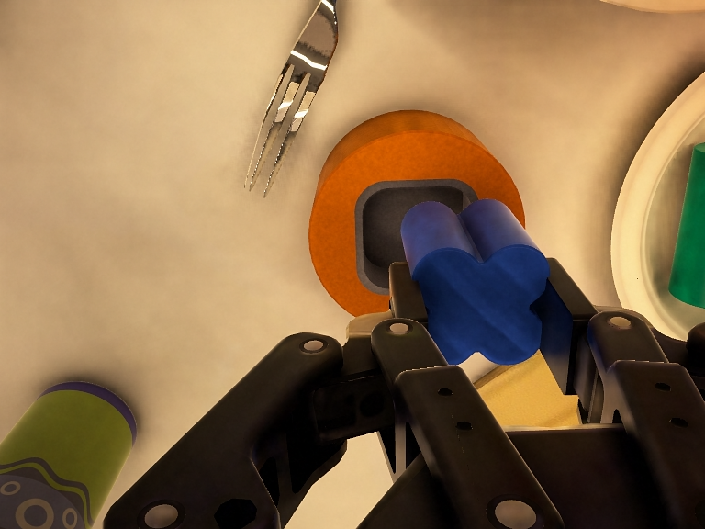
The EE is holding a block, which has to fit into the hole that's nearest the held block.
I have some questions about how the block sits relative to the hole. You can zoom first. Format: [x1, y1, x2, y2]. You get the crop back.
[280, 80, 620, 420]
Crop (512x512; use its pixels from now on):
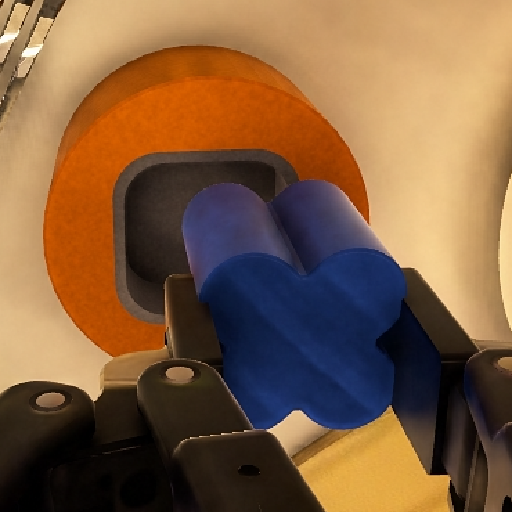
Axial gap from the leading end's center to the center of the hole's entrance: 15 mm
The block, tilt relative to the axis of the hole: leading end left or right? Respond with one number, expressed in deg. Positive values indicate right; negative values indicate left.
-0.4
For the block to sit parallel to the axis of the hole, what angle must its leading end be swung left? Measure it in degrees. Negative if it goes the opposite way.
-0.4
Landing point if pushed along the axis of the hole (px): (255, 235)
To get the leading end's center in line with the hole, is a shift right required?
No
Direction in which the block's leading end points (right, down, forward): [0.00, -0.41, 0.91]
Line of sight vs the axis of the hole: 22.0°
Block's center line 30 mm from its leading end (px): (291, 322)
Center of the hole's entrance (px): (205, 240)
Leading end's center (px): (265, 260)
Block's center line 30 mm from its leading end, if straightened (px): (290, 322)
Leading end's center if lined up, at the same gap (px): (212, 265)
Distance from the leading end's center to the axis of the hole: 11 mm
